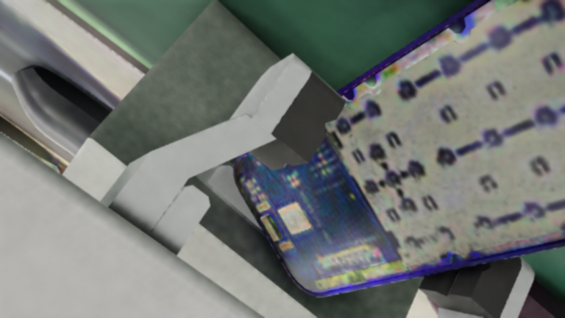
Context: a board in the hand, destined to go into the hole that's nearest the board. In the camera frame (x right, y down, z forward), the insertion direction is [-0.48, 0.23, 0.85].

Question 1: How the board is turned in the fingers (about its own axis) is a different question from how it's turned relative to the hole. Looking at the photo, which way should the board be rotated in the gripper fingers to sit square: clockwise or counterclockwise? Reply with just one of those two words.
counterclockwise
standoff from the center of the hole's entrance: 2.1 mm
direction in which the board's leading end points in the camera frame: [-0.55, 0.32, 0.77]
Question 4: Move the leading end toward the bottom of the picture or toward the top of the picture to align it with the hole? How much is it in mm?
2.2 mm up
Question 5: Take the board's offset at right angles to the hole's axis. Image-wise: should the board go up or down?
Up
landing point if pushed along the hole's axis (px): [268, 229]
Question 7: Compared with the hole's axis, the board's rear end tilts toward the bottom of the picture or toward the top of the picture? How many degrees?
5 degrees up
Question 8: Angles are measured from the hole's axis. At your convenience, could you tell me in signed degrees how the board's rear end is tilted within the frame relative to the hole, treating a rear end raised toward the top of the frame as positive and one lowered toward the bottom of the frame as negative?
+5°
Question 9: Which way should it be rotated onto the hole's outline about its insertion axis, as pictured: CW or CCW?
CCW
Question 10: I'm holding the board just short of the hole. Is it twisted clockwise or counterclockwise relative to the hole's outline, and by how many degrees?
Clockwise, 23 degrees.
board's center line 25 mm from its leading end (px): [320, 208]
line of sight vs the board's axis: 35 degrees
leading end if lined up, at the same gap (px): [276, 220]
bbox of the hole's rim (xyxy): [207, 165, 331, 273]
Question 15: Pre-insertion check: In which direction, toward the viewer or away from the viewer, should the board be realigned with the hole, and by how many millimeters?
Away from the viewer, 2.5 mm
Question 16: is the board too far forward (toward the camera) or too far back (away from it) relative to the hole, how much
too far forward, 2.5 mm
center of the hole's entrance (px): [273, 220]
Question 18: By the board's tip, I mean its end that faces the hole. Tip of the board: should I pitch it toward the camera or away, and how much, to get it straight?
Away, 7°
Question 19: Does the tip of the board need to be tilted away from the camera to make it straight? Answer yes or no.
yes
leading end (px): [272, 228]
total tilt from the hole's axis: 8 degrees
